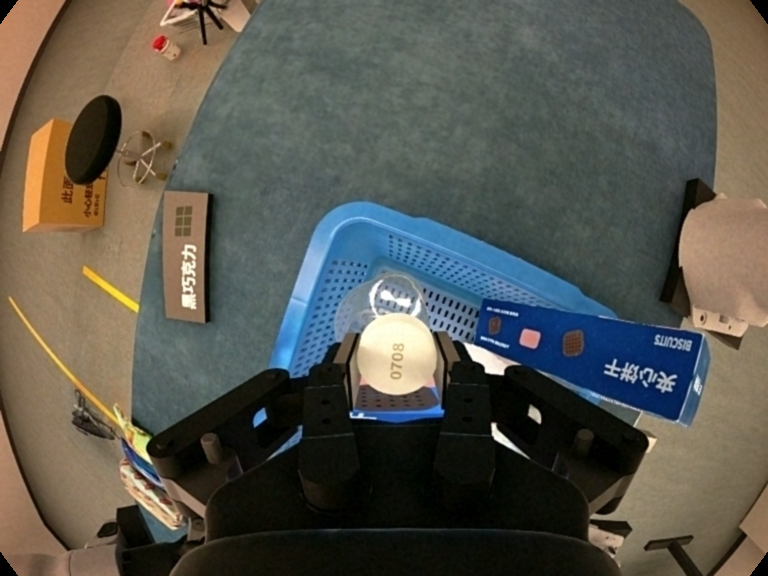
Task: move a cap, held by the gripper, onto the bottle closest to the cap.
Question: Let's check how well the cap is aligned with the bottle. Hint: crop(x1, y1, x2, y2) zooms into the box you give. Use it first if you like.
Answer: crop(290, 260, 470, 440)
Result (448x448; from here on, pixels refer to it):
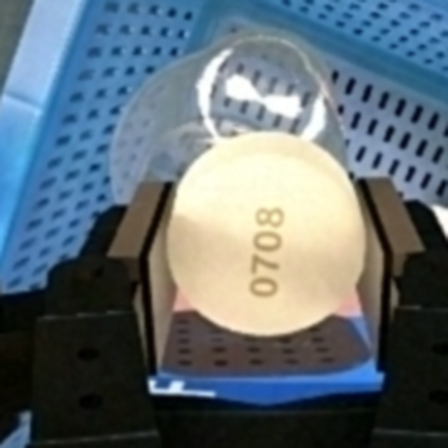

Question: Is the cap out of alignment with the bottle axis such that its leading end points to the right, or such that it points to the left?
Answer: Left

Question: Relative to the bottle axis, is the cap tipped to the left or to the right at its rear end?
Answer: Right

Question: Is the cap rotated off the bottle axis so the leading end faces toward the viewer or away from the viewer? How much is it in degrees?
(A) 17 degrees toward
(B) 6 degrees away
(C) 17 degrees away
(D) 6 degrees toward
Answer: D

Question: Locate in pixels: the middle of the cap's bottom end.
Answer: (265, 216)

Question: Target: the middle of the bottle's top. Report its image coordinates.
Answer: (209, 207)

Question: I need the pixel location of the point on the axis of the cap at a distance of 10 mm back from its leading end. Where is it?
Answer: (266, 237)

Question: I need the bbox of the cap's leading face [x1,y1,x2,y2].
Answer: [174, 129, 357, 295]

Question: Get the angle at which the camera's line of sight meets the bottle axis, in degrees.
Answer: 17

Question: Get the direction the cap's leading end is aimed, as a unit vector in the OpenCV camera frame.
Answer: [0.03, -0.23, 0.97]

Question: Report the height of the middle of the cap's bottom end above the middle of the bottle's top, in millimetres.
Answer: 5.2

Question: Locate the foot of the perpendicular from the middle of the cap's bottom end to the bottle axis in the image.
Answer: (205, 214)

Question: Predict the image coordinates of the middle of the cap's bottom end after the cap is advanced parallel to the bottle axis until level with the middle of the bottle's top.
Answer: (267, 209)

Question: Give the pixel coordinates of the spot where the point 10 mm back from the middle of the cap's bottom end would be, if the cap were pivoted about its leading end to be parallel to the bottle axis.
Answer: (262, 231)

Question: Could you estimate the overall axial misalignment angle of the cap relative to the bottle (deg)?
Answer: 9
